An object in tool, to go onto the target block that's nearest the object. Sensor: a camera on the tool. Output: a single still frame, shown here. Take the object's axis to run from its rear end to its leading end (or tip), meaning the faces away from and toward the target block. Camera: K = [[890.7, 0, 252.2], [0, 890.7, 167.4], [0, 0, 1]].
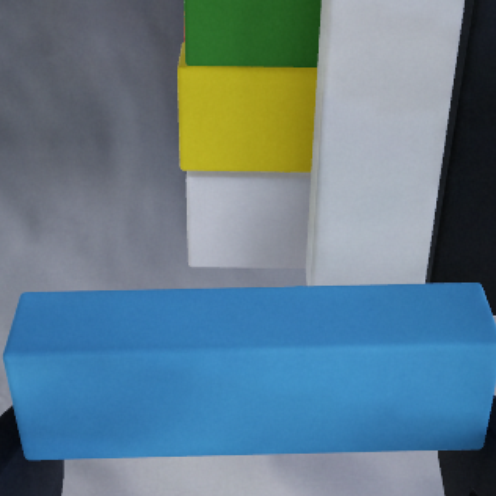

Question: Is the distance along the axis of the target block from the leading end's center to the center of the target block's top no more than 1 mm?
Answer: no
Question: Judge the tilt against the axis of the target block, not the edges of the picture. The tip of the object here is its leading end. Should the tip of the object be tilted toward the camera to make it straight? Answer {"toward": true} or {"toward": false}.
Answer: {"toward": false}
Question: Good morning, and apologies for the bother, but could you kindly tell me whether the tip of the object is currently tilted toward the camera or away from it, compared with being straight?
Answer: Toward
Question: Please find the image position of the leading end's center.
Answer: (252, 338)
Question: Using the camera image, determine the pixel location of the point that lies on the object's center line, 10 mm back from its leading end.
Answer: (254, 405)
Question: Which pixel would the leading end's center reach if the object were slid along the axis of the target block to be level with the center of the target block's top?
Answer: (251, 197)
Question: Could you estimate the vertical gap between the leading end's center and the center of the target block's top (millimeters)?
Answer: 31.6 mm
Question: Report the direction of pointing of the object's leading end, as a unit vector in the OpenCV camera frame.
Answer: [-0.02, -0.55, 0.84]
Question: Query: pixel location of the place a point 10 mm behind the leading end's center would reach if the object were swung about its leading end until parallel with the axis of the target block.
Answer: (252, 400)
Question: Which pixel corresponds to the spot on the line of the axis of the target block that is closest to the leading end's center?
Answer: (245, 250)
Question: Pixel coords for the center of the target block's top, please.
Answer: (246, 122)
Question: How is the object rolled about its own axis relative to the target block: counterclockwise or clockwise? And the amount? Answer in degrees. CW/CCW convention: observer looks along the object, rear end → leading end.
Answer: counterclockwise, 1 degree
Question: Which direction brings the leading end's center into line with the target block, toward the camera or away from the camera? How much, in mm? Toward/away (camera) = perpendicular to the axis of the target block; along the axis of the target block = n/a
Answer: toward, 12.3 mm
